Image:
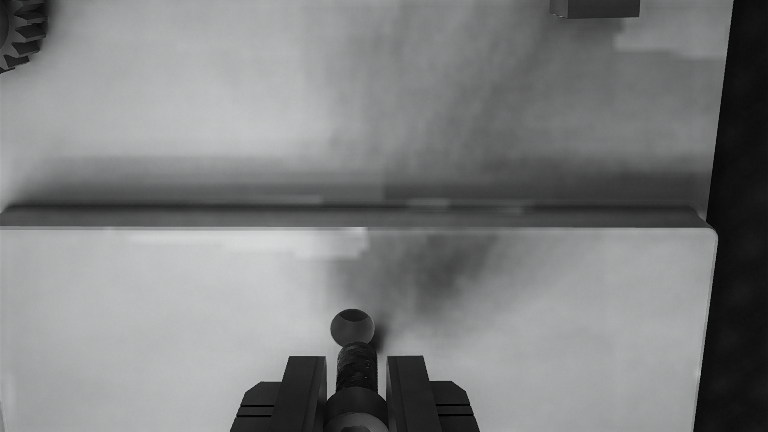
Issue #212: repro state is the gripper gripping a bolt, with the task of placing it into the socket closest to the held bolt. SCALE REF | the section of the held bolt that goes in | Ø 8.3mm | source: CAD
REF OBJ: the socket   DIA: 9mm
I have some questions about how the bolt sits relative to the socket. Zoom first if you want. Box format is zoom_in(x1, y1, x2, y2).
zoom_in(250, 232, 450, 432)
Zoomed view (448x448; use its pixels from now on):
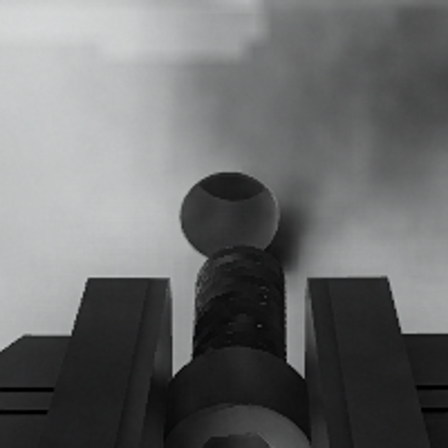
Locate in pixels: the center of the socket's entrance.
x=229, y=217
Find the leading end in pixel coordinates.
x=240, y=281
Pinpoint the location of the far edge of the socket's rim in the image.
x=226, y=261
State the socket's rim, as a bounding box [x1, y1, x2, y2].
[181, 173, 277, 261]
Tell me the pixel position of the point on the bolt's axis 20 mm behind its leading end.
x=237, y=408
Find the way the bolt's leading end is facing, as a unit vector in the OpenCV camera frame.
[-0.02, -0.37, 0.93]
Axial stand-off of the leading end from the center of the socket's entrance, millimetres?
1.9 mm
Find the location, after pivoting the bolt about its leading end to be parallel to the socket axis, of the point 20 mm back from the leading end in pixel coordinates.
x=234, y=392
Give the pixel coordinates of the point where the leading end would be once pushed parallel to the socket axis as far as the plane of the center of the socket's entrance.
x=241, y=271
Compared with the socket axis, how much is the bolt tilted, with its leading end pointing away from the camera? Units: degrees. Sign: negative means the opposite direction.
-4.5
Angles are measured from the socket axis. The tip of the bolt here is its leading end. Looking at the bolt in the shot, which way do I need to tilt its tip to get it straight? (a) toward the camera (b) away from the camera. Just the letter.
b
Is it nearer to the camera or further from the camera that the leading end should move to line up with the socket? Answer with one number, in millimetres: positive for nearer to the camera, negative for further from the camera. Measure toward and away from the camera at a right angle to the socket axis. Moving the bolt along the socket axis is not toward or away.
5.5
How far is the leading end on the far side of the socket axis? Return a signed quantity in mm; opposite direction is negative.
5.5
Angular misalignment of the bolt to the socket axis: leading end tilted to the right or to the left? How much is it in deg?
left, 1.1°
